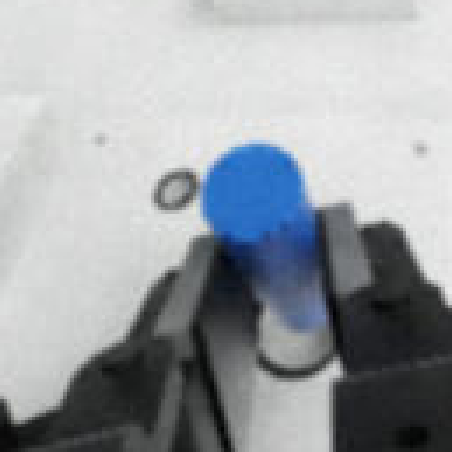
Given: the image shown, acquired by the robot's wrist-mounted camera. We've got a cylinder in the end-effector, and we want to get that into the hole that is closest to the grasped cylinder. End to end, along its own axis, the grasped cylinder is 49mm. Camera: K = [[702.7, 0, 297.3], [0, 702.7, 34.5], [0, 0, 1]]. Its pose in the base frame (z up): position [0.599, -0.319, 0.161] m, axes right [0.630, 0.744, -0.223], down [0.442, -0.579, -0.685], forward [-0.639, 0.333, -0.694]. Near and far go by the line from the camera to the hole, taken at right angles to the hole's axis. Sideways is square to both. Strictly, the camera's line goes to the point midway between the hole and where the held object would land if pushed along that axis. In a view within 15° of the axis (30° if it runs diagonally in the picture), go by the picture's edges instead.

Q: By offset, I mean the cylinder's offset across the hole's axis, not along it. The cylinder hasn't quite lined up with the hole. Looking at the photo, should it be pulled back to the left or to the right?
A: It should be pulled back to the left.

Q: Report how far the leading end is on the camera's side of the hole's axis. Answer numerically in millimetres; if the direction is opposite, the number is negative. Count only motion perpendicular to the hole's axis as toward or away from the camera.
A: -1

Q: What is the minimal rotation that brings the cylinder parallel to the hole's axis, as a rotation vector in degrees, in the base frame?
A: [-2, -7, 0]

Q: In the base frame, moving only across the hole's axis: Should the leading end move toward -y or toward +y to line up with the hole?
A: -y

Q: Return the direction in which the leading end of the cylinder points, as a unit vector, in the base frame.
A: [-0.13, 0.04, -0.99]

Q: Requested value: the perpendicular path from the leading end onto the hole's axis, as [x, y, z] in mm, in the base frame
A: [0.0, -4.6, 0.0]

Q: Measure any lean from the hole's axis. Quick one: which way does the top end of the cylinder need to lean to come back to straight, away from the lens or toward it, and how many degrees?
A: Away from the lens, 7.6°

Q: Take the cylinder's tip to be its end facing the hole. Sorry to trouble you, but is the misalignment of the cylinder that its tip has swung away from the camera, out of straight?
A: Yes
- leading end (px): x=303, y=292
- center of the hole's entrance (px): x=296, y=326
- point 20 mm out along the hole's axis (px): x=273, y=285
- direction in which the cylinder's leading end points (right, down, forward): [0.17, 0.60, 0.78]
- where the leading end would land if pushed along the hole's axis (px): x=313, y=310
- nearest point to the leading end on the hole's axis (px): x=286, y=308
